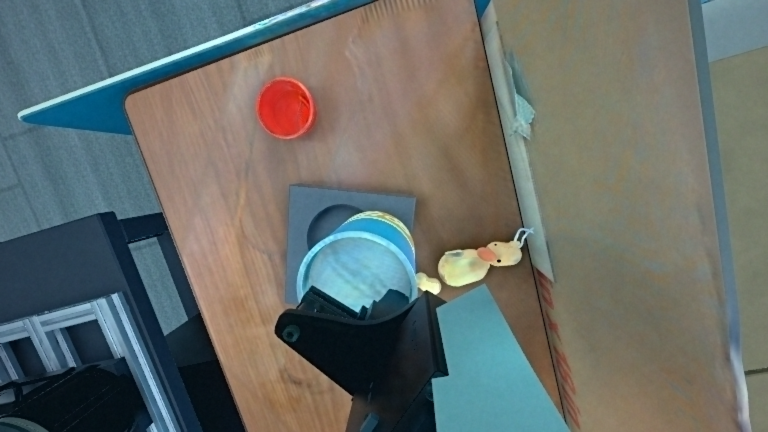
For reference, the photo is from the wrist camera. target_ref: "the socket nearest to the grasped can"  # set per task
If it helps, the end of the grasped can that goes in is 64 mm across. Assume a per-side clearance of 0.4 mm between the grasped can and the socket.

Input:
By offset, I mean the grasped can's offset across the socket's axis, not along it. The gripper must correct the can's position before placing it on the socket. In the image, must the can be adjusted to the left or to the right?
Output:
To the left
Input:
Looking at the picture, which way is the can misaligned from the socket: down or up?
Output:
Down
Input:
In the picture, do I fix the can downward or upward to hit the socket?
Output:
Fix it upward in the picture.
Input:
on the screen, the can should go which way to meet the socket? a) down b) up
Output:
b
